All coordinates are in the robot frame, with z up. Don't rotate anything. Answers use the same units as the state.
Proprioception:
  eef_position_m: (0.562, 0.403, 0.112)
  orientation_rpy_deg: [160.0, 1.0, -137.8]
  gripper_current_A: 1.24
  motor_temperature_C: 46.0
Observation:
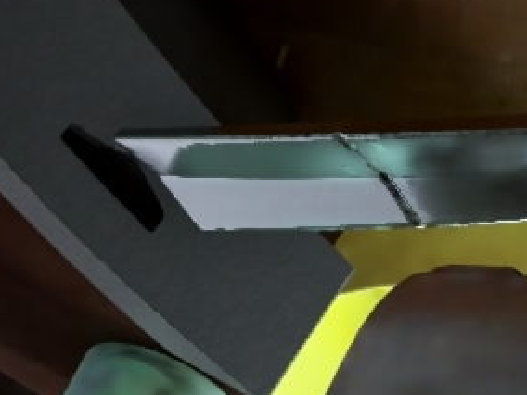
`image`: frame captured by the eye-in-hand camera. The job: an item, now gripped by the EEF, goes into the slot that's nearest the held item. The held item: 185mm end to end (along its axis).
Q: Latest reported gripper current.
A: 1.24 A
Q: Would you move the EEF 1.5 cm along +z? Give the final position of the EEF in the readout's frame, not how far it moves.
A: (0.562, 0.403, 0.127)
